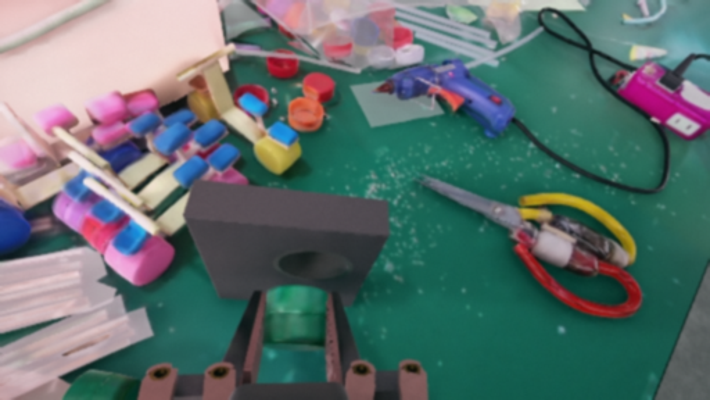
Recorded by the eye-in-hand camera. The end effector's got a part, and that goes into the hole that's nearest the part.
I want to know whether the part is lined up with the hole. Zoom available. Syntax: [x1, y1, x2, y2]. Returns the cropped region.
[220, 220, 400, 400]
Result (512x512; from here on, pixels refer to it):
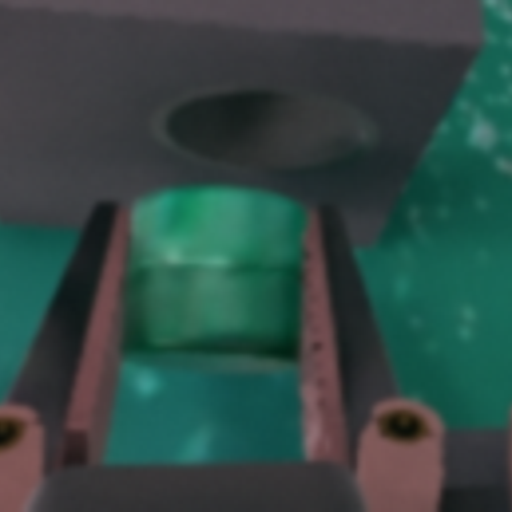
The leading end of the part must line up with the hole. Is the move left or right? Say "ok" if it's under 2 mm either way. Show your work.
Leading end at [222, 207], hole at [264, 133]
Gap along the axis ≈ 15.1 mm
Pushed straight in, it lands at [230, 129]
Its miss has a component of 34.5 px left
Scale that way ≈ 5.31 px/mm
Offset = 34.5 / 5.31 = 6.5 mm
Answer: Right
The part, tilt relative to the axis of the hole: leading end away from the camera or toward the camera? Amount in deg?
Toward, 4°
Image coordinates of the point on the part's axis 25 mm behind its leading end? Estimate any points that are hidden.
[207, 353]
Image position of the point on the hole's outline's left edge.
[165, 126]
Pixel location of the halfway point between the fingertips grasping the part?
[216, 258]
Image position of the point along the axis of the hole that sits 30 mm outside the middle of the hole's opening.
[251, 293]
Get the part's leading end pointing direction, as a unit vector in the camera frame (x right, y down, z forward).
[0.02, -0.87, 0.49]
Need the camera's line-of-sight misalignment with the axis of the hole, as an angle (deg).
67°
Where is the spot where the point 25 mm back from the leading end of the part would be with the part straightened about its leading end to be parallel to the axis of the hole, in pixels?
[207, 351]
